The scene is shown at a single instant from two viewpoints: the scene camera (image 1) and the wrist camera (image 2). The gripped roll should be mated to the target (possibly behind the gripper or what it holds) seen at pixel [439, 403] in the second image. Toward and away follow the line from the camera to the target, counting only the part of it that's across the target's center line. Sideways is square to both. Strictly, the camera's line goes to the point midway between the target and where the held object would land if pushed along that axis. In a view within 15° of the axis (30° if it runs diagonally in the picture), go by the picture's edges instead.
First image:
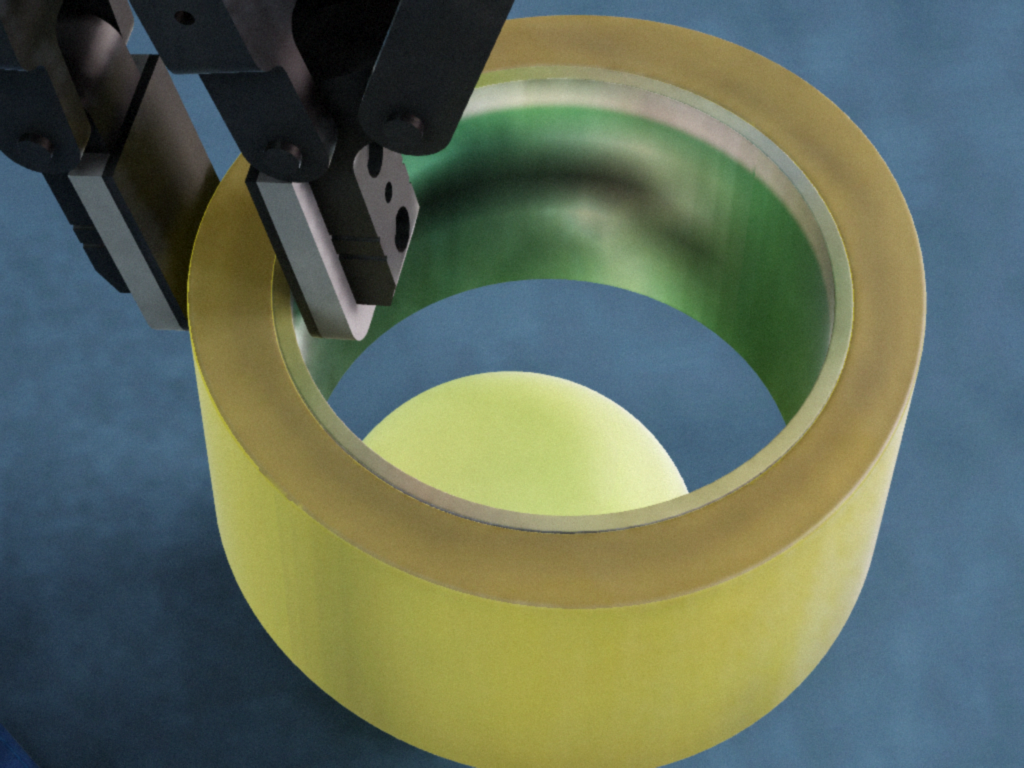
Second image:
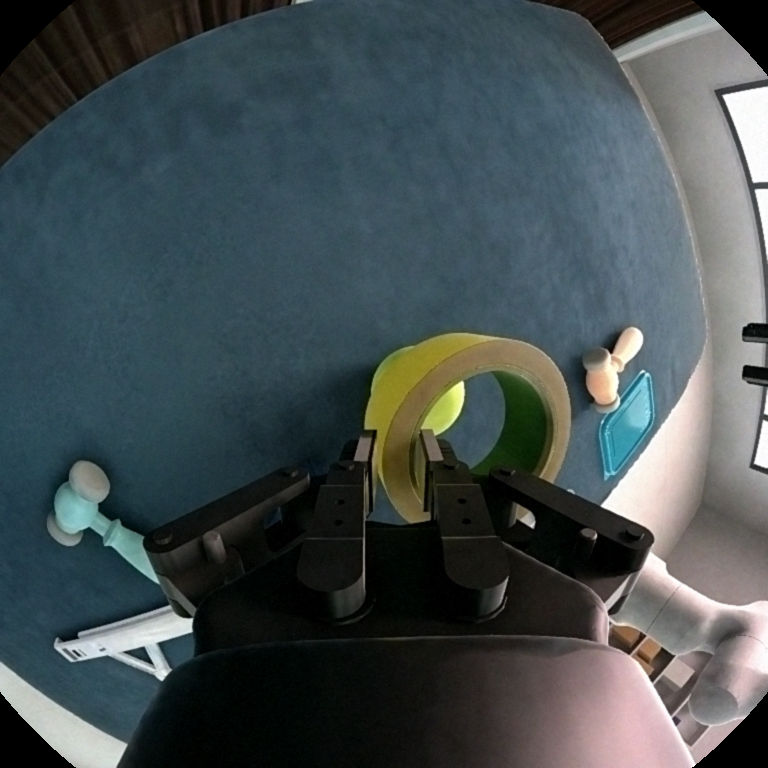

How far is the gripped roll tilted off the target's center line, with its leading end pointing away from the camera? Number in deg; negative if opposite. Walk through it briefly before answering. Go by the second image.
Leading end at [451, 419]
30 mm back along its center line: [473, 436]
If it were straight, that would be at [480, 435]
The difference has a component of 5.4 px nearer to the camera
At about 1.43 px/mm, that's 5.4 / 1.43 = 3.8 mm
Its back end leans asin(3.8 / 30) = 7° that way, so its leading end points further from the camera
So: 7

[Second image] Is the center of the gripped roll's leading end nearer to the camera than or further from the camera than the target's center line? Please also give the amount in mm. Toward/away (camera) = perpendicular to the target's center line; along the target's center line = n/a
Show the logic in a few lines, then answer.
The second image: leading end at [451, 419], target at [439, 403]
The first image: leading end at [554, 473], target at [540, 466]
Let g be the gap along the axis, d the offset away from the second image's camera, and s the offset downward in the second image
s ≈ 5.6 mm
In the second image it looks 10.5 mm out along the axis: 0.54 g + 0.84 d - 0.02 s = 10.5
In the first image it looks -0.3 mm out along the axis: 0.53 g - 0.38 d - 0.75 s = -0.3
Solving: g = 11.2 mm, d = 5.4 mm
So: 5.4 mm further

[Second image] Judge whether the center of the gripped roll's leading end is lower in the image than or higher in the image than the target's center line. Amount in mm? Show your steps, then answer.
Leading end at [451, 419], target at [439, 403]
Gap along the axis ≈ 11.2 mm
Pushed straight on, it lands at [442, 414]
Its miss has a component of 9.1 px toward the bottom of the picture
Scale that way ≈ 1.61 px/mm
Offset = 9.1 / 1.61 = 5.7 mm
So: 5.7 mm lower

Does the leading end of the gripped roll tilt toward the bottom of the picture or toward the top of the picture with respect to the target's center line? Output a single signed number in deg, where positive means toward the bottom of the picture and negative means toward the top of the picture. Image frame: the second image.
-4

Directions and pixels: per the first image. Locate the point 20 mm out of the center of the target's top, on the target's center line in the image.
[561, 400]

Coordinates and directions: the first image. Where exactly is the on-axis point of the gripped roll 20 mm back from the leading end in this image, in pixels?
[557, 400]

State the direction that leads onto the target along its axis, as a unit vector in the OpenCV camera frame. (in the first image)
[-0.15, 0.54, 0.83]

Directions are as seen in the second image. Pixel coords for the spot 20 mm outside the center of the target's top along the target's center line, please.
[457, 411]

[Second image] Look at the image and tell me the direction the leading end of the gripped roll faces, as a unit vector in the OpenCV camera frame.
[-0.20, -0.19, 0.96]

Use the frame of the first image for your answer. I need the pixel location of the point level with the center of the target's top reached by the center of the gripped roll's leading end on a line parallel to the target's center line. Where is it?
[542, 509]
